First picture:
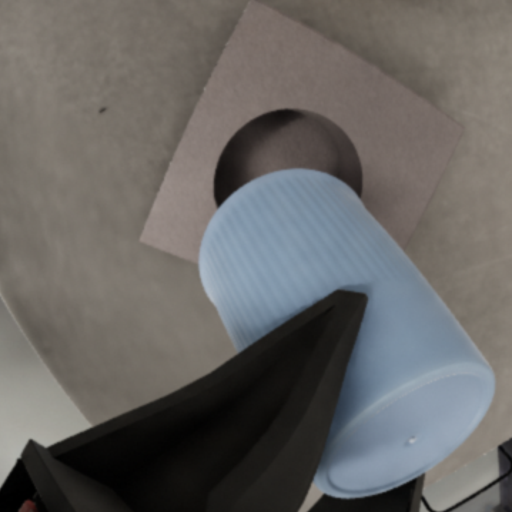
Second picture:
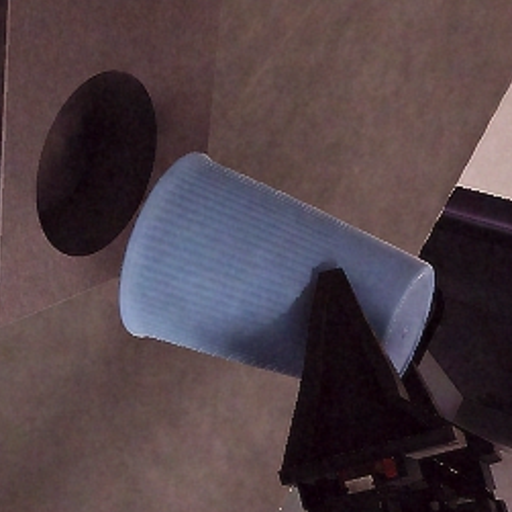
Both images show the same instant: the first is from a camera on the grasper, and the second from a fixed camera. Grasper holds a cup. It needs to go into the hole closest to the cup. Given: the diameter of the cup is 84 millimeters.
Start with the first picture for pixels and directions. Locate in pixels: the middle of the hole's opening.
(291, 186)

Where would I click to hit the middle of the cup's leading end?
(289, 255)

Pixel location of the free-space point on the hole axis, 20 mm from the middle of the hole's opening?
(301, 194)

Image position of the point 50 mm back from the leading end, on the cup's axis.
(330, 319)

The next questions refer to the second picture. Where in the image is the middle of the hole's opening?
(99, 164)

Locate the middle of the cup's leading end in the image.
(168, 244)

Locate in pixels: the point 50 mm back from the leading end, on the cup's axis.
(272, 283)

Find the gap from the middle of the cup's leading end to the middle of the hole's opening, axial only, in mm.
40.4 mm

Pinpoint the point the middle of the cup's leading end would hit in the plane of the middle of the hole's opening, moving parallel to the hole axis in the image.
(96, 219)

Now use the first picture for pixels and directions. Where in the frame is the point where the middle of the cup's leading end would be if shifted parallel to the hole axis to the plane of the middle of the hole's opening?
(272, 229)

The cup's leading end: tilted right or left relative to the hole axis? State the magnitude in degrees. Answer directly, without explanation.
left, 4.1°

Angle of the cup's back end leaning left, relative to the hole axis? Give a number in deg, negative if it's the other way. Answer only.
-4.1

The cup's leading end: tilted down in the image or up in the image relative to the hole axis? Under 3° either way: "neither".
up

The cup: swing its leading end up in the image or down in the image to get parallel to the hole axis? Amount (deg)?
down, 7.4°

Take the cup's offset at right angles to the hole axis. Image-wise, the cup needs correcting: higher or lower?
Higher

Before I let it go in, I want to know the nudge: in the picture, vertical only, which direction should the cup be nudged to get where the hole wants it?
Up
